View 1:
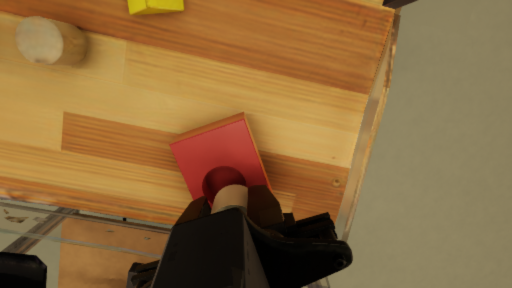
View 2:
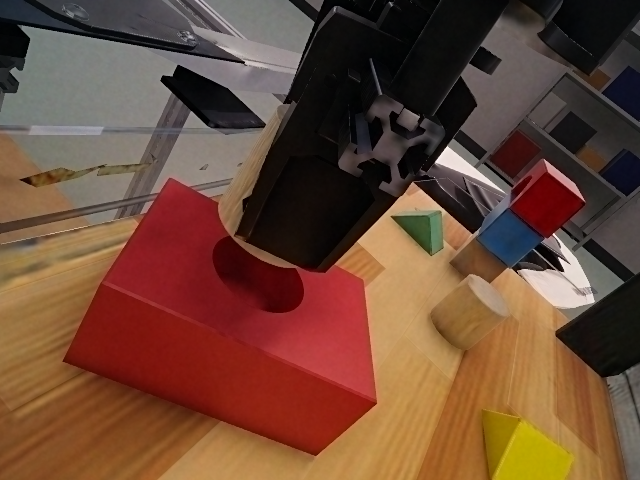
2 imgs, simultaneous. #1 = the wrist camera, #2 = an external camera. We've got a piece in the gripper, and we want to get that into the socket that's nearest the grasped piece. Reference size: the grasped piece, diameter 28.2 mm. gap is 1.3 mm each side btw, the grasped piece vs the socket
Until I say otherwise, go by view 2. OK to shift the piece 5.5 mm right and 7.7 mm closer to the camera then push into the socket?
Not yet. That move goes the wrong way. Move the piece 5.5 mm right and 7.7 mm farther from the camera. Then slide it straight in.
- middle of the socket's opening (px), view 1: [224, 186]
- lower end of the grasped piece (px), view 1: [235, 204]
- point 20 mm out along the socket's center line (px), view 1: [222, 199]
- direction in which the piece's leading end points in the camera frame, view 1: [-0.03, -0.24, 0.97]
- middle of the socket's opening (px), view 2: [260, 271]
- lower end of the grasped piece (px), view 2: [266, 229]
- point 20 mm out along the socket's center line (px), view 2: [294, 224]
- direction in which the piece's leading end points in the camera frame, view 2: [-0.55, 0.69, 0.46]
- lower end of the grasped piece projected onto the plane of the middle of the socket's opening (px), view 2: [235, 273]
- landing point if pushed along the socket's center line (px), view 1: [236, 193]

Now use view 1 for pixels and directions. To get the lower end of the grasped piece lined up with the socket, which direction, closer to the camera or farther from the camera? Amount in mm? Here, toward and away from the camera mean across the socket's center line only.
3.8 mm closer

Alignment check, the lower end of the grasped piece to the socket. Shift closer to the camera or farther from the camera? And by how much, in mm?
3.8 mm closer
